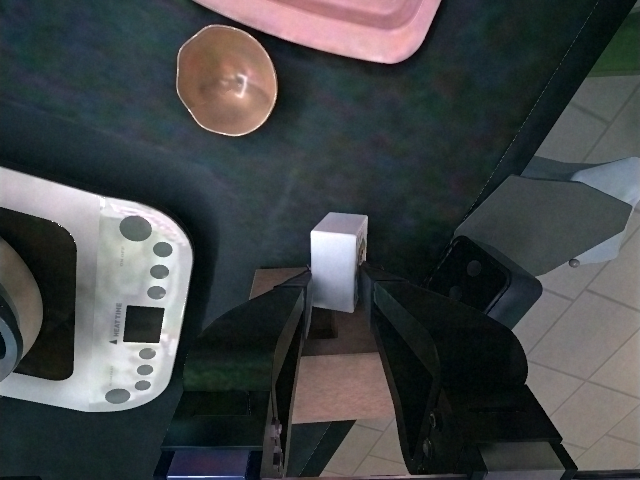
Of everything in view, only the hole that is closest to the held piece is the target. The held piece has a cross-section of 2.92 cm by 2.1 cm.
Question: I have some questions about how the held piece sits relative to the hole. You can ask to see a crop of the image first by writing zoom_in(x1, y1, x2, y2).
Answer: zoom_in(230, 160, 420, 350)
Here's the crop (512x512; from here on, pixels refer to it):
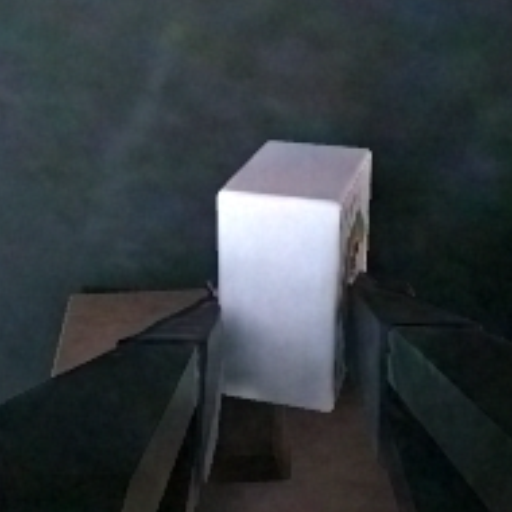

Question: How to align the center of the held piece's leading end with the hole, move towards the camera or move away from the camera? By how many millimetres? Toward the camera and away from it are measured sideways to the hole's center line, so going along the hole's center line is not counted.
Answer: 2.9 mm towards

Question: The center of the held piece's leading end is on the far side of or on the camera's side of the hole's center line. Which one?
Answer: far side

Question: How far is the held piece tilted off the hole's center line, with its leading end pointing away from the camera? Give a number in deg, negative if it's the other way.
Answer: -3.0

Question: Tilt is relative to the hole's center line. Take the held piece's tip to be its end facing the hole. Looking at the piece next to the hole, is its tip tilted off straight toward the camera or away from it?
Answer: Its tip is tilted off toward the camera.

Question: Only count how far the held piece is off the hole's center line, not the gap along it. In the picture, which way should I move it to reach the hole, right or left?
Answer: left

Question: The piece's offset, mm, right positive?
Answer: 12.3 mm

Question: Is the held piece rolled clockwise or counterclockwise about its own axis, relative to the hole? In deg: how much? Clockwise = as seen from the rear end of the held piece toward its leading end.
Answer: 20.8° clockwise

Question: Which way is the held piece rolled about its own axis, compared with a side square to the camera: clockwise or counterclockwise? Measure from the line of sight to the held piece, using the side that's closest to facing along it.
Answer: clockwise

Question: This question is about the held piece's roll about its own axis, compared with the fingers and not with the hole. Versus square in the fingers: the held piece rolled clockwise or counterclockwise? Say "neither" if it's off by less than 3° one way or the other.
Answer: clockwise

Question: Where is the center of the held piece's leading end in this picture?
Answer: x=295, y=361

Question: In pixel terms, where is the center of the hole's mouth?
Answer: x=227, y=426

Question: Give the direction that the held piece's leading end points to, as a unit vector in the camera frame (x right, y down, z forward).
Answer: [0.00, 0.93, 0.37]

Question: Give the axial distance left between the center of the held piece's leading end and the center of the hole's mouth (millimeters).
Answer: 12.1

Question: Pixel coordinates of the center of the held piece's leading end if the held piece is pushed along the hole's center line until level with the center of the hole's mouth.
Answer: x=294, y=416
